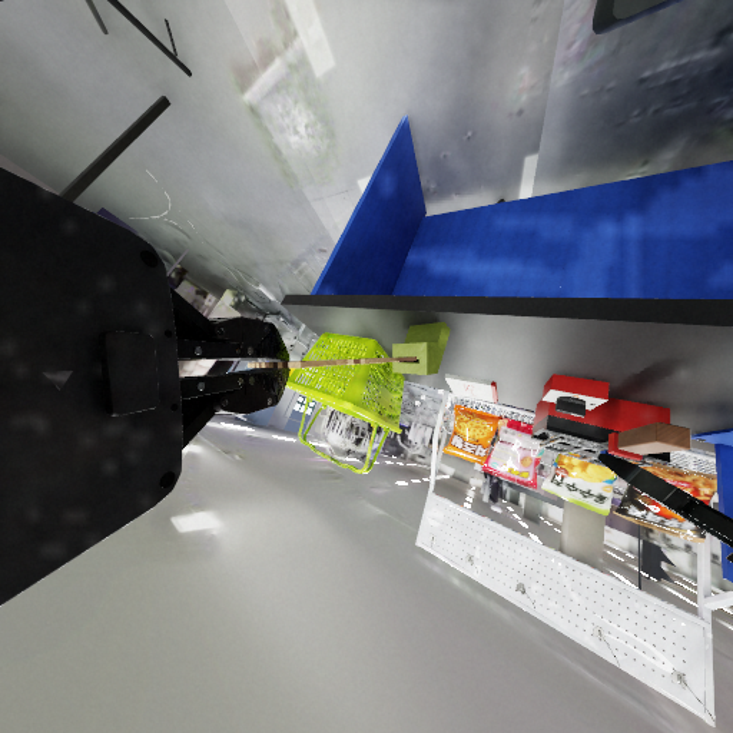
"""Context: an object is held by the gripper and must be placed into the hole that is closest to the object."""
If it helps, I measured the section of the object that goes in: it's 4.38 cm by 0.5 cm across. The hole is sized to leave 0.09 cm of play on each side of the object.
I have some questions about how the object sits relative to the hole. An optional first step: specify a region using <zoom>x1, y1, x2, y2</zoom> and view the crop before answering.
<zoom>290, 270, 440, 420</zoom>
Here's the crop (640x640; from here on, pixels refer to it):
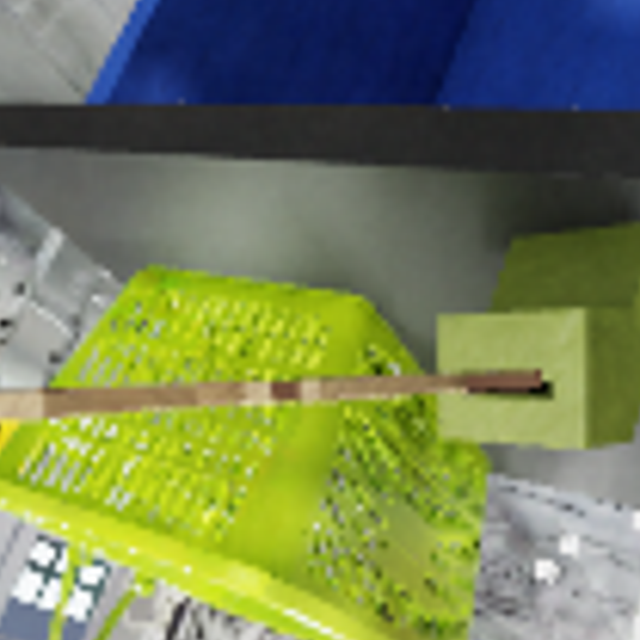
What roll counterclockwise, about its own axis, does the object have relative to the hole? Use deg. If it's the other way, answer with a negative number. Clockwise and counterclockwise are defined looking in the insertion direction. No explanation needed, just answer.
+2
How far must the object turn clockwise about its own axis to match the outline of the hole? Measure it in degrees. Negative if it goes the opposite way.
+2
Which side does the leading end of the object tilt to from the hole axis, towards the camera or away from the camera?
Away
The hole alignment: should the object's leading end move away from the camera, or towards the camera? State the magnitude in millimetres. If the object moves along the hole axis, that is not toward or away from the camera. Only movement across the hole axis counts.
Unclear from this view: probably between 1 mm away and 14 mm away. I'd look again from closer, or from another side.
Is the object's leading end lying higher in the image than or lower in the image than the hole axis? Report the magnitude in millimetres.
Can't tell exactly from this view: somewhere between 8 mm higher and 2 mm lower. I'd look again from closer, or from another side.
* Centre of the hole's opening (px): (503, 389)
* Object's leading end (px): (460, 379)
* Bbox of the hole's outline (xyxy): [459, 379, 552, 399]
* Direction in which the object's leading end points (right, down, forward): [0.73, -0.05, 0.68]
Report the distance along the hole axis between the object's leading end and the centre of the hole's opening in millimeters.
Hard to tell from this far: roughly 11 to 49 mm. A closer look would help.
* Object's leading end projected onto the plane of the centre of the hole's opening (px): (523, 376)
